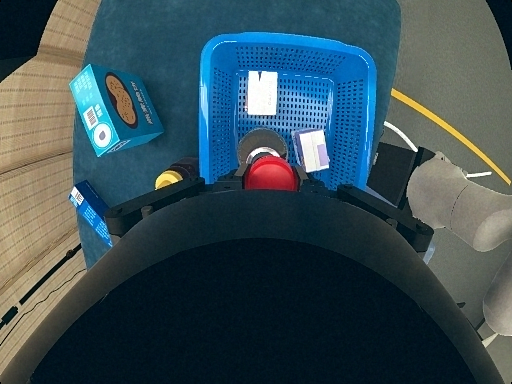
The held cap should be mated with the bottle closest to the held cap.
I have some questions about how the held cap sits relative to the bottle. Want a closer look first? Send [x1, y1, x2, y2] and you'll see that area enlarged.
[220, 120, 320, 220]
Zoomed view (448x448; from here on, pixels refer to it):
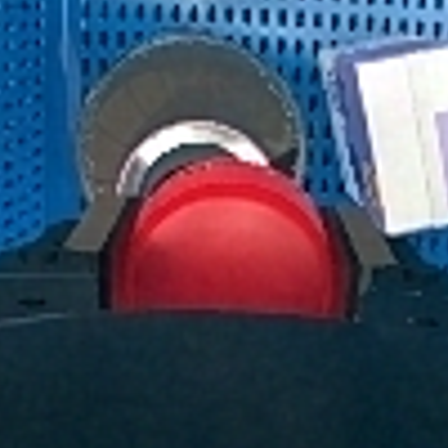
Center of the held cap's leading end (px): [229, 255]
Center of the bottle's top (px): [200, 220]
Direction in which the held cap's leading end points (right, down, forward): [0.07, -0.35, 0.94]
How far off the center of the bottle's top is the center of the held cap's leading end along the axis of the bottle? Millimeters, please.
Hard to tell from nearly end-on: about 24 to 43 mm. A look from the side would settle it.
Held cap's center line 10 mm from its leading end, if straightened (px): [233, 272]
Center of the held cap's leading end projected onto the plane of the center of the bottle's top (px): [219, 211]
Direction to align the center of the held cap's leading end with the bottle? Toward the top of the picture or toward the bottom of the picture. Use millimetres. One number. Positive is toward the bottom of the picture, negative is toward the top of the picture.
1.7
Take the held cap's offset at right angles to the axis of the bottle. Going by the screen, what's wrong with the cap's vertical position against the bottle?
It's high
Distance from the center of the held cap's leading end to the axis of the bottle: 4.0 mm
